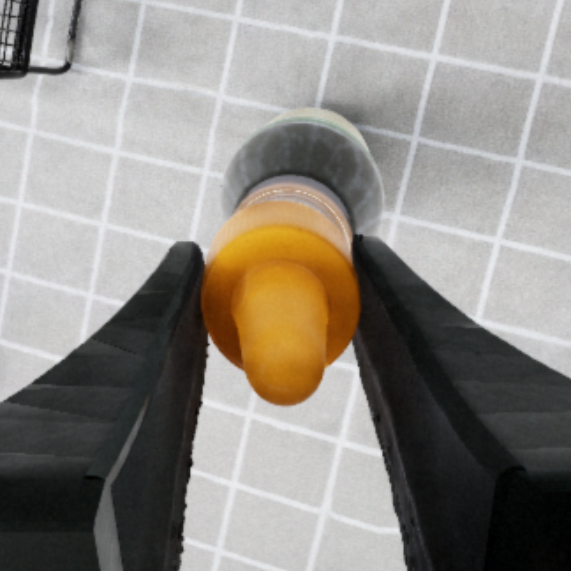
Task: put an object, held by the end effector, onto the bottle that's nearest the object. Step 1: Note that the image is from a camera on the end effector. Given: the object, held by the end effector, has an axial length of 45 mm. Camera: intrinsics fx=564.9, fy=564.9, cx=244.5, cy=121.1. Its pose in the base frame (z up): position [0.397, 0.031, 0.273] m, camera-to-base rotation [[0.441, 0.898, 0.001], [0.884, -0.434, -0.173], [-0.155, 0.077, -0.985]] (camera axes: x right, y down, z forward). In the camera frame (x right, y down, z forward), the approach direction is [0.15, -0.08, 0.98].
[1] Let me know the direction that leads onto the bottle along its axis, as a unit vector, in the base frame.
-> [0.00, 0.00, -1.00]
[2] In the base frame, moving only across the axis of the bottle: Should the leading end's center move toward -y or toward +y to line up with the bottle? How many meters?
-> 0.000 m
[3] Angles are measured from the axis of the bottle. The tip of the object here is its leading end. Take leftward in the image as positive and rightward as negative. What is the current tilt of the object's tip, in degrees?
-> 6.3°
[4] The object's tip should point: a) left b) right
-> b
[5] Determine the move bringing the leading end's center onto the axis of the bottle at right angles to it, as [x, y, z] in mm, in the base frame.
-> [0.5, 0.3, 0.0]
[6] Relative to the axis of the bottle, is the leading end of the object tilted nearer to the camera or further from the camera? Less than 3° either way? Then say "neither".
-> neither
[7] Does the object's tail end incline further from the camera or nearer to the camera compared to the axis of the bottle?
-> Nearer
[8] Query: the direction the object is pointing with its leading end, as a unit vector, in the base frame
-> [-0.04, -0.11, -0.99]
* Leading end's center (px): (278, 271)
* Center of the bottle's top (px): (287, 249)
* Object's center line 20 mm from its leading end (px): (281, 309)
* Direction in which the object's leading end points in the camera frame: [0.04, -0.07, 1.00]
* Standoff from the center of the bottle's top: 0.017 m
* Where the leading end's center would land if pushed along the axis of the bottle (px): (285, 247)
